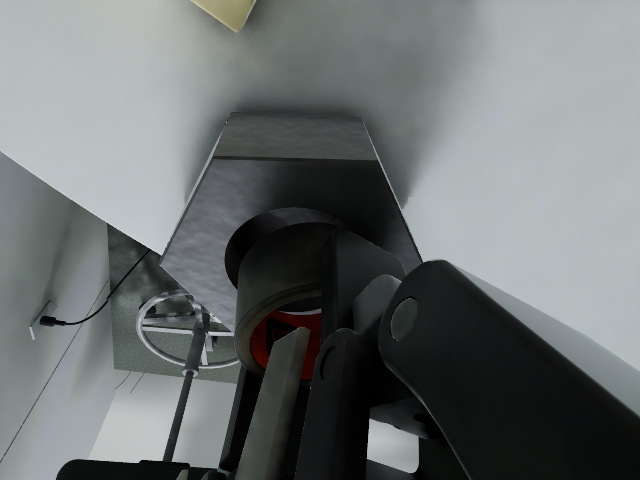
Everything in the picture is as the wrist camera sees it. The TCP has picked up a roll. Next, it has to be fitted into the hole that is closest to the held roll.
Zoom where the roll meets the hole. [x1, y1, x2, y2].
[230, 130, 530, 430]
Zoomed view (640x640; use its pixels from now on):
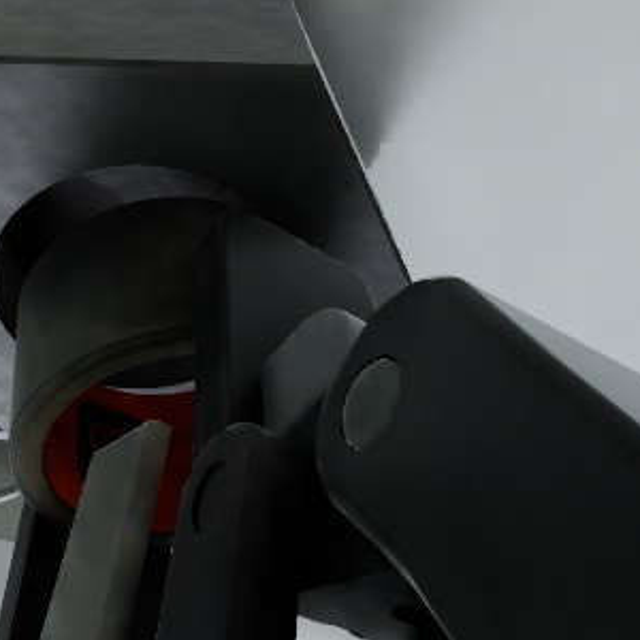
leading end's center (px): (167, 315)
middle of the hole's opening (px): (138, 290)
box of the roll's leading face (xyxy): [18, 194, 310, 410]
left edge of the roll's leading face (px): (18, 326)
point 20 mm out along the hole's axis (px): (138, 388)
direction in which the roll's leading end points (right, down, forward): [-0.13, -0.61, 0.78]
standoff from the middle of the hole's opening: 0.28 cm
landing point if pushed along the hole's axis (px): (166, 302)
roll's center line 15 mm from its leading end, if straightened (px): (169, 389)
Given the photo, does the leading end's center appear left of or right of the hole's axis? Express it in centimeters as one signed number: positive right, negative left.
0.44
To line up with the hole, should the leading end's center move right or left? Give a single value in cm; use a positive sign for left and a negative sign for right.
0.44
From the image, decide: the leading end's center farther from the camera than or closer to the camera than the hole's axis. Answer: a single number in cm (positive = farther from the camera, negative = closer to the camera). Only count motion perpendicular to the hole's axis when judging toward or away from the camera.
0.28
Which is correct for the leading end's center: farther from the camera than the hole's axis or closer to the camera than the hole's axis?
farther
